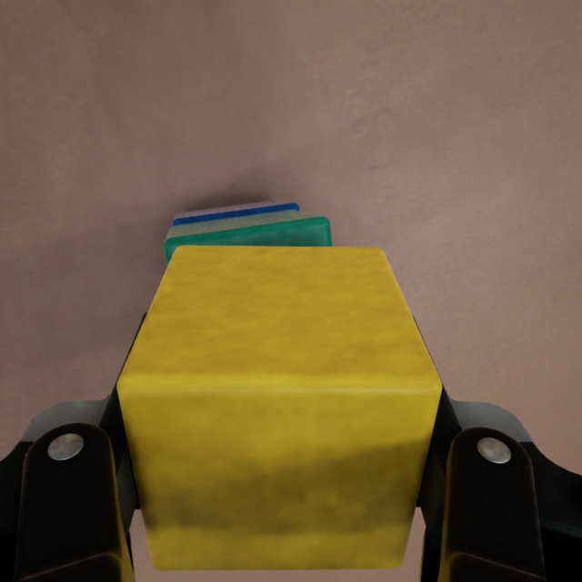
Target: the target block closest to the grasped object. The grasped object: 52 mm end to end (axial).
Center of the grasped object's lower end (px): (279, 327)
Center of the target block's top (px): (260, 309)
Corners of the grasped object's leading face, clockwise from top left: (175, 242), (383, 244), (364, 396), (191, 396)
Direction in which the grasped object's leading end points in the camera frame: [-0.02, -0.49, 0.87]
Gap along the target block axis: 17.8 mm
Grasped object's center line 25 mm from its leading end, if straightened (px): (299, 357)
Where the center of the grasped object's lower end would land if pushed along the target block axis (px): (268, 311)
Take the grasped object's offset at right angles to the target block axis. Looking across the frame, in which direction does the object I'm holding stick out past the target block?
To the right.
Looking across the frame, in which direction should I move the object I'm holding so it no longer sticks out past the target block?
To the left.
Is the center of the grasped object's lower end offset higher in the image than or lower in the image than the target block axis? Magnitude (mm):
0.5 mm lower
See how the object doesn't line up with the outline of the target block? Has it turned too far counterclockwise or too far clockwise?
clockwise
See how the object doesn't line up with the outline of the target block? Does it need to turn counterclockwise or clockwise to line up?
counterclockwise
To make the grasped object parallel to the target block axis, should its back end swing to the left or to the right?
Right
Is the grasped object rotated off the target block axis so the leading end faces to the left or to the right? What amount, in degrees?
10° right
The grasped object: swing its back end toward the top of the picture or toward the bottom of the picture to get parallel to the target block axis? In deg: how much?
18° up
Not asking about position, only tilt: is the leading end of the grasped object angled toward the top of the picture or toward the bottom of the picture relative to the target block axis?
Up
